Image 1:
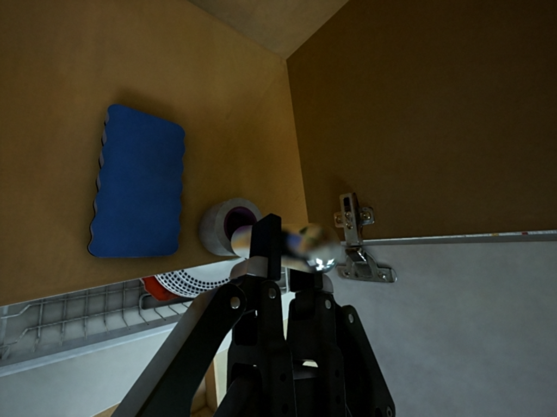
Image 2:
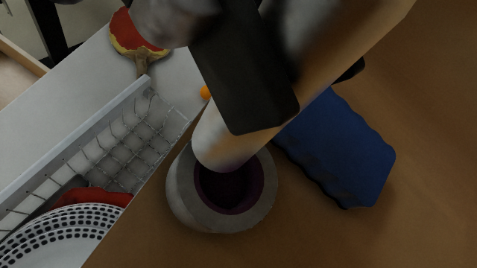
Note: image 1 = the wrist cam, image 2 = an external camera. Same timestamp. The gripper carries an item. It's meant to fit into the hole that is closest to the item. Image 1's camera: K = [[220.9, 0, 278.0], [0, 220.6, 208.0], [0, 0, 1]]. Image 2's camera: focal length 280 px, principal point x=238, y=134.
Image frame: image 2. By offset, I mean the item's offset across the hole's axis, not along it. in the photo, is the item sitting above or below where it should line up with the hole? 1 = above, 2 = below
1

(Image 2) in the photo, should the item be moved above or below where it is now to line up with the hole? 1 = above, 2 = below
2

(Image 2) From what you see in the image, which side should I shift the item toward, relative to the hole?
The right

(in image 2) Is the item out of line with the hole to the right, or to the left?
left

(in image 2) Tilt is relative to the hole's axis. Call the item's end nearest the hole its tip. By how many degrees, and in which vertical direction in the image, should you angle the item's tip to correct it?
9° up
